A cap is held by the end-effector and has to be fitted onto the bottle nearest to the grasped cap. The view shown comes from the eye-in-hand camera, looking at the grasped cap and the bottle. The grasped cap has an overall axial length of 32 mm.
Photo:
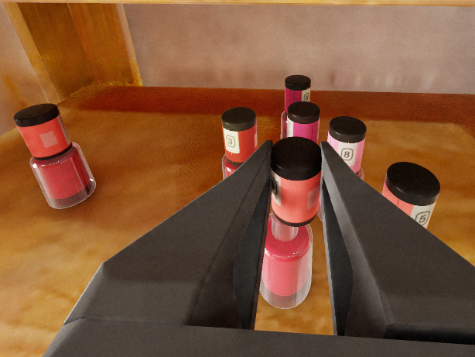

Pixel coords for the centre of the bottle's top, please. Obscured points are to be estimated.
(284, 212)

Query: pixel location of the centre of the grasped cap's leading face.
(295, 205)

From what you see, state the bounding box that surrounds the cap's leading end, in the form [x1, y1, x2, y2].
[271, 188, 318, 226]

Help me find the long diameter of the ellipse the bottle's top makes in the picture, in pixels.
28 px

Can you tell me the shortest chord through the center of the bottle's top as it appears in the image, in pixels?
23 px

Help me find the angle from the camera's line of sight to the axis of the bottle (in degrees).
40°

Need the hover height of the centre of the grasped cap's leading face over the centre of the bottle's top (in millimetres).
5 mm

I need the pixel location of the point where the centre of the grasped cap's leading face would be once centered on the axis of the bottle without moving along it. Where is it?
(285, 204)

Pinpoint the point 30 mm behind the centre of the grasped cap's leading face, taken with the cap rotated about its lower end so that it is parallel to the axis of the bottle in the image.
(296, 154)

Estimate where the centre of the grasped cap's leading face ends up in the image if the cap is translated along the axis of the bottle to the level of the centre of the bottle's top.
(294, 213)

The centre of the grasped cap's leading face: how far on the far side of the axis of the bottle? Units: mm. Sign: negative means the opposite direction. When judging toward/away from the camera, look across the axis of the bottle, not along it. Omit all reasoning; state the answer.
0

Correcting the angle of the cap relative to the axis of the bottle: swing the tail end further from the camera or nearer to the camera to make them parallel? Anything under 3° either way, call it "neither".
neither

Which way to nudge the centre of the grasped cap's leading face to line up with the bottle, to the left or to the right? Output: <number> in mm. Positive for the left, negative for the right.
5

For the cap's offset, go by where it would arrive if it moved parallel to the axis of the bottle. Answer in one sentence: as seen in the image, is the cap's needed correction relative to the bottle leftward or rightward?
Its needed correction is leftward.

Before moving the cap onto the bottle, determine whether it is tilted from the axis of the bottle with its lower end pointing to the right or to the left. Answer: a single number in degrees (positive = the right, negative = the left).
0
